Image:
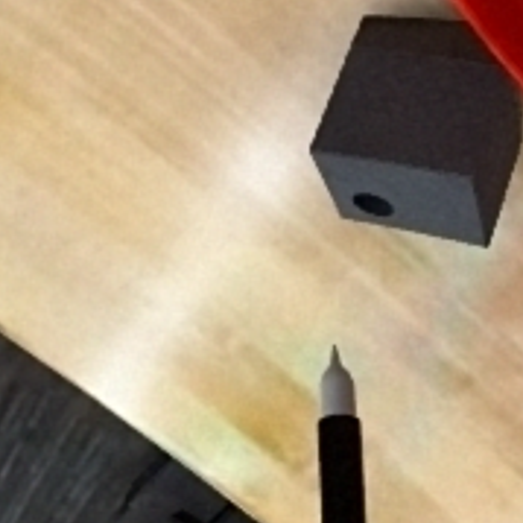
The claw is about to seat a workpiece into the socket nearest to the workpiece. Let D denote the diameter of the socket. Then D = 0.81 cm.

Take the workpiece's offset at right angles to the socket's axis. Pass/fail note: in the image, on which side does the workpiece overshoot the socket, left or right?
Right

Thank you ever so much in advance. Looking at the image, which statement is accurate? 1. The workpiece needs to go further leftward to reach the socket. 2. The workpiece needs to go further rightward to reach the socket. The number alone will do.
1

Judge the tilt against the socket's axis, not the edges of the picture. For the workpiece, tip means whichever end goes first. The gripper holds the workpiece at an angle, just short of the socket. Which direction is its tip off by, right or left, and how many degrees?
Left, 20 degrees

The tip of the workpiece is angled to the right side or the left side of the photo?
It is angled to the left side.

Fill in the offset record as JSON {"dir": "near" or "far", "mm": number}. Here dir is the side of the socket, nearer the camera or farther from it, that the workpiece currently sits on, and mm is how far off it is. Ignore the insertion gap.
{"dir": "near", "mm": 5.0}

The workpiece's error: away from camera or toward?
Toward the camera.

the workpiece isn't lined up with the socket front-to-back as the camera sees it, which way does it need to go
back, away from the camera

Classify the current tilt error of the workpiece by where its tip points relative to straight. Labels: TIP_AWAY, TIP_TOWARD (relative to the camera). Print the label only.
TIP_AWAY
